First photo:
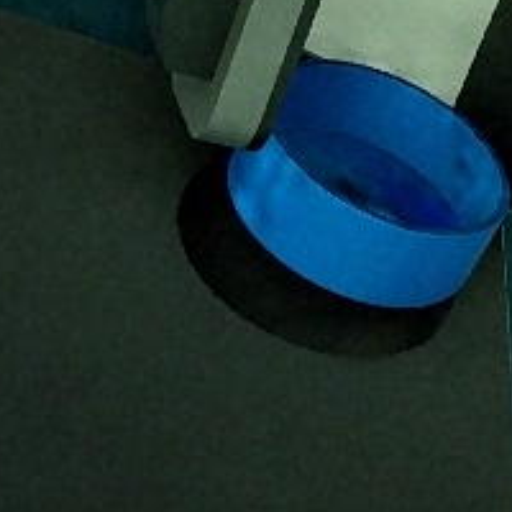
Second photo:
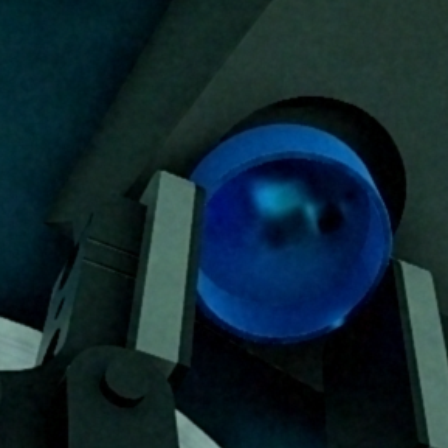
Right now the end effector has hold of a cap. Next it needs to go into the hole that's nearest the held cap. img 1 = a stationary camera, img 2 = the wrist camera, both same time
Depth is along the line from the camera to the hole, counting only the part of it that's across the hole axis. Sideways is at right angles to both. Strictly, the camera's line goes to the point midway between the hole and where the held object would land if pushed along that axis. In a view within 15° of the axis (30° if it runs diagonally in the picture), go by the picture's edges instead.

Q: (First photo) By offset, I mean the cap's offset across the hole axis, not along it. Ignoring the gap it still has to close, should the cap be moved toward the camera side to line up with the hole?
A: Yes
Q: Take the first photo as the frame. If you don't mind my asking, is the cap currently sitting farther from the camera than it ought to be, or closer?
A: farther
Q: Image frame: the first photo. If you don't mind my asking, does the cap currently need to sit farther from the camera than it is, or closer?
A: closer
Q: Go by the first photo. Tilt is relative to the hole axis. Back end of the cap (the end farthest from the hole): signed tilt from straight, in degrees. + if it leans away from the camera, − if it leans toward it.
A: 3°
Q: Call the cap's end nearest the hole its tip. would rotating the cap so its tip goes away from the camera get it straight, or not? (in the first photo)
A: yes
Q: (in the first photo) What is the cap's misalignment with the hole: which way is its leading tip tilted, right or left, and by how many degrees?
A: Left, 2 degrees
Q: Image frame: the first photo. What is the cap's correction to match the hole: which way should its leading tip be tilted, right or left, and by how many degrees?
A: Right, 2 degrees
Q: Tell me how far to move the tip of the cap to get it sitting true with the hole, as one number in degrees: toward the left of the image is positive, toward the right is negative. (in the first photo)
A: -2°
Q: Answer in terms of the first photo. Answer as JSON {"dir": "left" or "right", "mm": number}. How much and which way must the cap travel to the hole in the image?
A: {"dir": "left", "mm": 1.6}
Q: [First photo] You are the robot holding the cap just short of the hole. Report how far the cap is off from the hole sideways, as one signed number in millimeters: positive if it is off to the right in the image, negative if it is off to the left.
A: +1.6 mm
